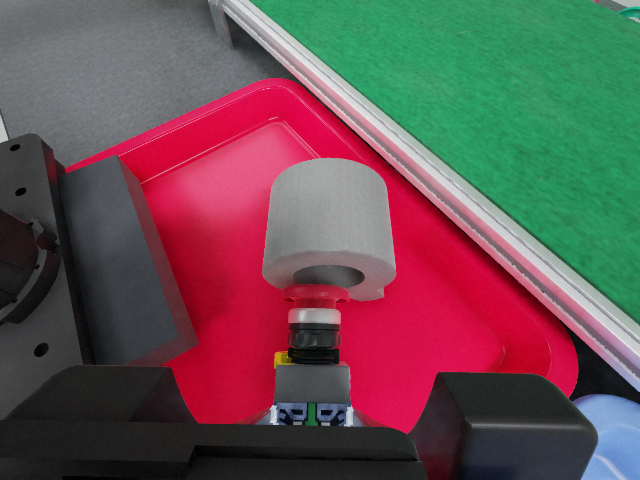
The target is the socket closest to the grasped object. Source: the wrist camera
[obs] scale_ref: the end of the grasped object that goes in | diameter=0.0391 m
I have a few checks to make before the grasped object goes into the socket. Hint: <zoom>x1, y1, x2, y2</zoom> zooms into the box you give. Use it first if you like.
<zoom>190, 180, 450, 440</zoom>
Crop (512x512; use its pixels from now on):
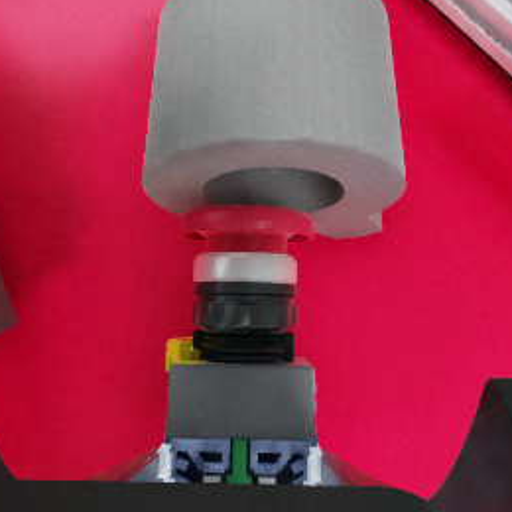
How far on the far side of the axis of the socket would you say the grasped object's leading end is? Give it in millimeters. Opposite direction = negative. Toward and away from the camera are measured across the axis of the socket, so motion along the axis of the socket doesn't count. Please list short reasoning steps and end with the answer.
Leading end at [246, 210], socket at [273, 193]
Gap along the axis ≈ 3.4 mm
Pushed straight in, it lands at [247, 198]
Its miss has a component of 5.3 px to the far side
Scale that way ≈ 1.15 px/mm
Offset = 5.3 / 1.15 = 4.6 mm
Final answer: 4.6
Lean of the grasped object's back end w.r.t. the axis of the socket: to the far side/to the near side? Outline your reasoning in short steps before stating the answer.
If it were straight, the grasped object would be seen about 72° from end-on
It's seen about 81° from end-on
Its back end leans 81 - 72 = 9° to the far side, so its leading end points to the near side
Final answer: far side
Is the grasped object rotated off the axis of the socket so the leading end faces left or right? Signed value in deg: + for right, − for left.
0
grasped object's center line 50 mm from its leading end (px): [242, 397]
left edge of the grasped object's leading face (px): [186, 208]
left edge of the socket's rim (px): [202, 193]
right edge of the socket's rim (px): [344, 194]
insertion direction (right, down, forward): [0.01, -0.89, 0.46]
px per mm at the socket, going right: 3.5
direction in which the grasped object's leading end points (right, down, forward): [0.02, -0.95, 0.31]
